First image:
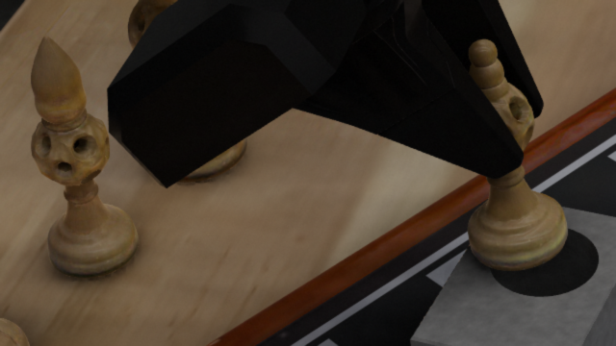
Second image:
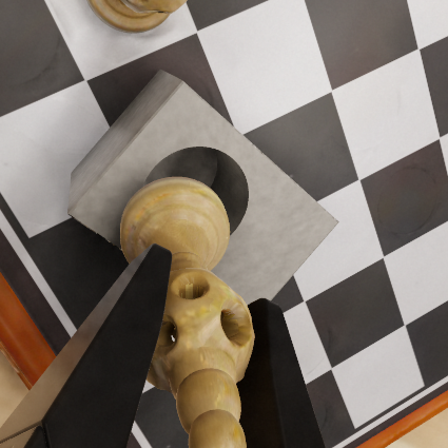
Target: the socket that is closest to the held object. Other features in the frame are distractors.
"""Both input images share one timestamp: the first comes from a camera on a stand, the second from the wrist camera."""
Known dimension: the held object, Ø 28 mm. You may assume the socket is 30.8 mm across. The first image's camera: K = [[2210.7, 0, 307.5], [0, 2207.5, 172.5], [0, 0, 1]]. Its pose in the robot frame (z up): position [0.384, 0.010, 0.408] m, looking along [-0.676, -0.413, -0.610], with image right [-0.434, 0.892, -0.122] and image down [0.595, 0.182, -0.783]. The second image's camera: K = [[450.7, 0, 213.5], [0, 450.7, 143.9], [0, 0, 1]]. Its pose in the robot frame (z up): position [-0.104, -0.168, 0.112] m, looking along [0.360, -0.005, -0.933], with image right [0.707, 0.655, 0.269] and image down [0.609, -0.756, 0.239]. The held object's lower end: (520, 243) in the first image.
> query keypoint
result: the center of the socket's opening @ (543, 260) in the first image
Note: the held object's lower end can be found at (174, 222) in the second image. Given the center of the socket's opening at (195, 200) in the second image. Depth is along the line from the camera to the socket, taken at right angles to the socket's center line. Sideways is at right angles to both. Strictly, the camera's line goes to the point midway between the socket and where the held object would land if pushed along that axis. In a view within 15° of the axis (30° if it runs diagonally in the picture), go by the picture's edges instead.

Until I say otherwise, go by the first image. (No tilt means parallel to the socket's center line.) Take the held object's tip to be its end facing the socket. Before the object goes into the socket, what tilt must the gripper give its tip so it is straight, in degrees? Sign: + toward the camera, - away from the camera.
-5°
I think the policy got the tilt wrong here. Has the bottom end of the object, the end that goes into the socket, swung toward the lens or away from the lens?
toward
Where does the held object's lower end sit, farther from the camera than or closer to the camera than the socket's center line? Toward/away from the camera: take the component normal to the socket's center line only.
farther
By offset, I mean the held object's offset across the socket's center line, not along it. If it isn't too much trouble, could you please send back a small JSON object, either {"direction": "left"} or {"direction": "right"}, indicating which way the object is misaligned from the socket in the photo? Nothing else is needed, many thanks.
{"direction": "left"}
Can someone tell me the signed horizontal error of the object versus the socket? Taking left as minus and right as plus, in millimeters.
-6.3 mm
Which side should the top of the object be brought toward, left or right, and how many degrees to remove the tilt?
Right, 6°
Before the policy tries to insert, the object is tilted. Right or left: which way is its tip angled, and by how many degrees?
Right, 6 degrees
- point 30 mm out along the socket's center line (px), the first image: (537, 177)
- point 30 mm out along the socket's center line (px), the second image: (228, 250)
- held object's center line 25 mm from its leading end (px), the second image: (182, 276)
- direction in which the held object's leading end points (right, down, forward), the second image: [-0.15, -0.31, 0.94]
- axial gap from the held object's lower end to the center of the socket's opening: 2.6 mm
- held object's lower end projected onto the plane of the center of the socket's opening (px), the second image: (172, 218)
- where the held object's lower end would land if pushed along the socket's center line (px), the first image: (520, 250)
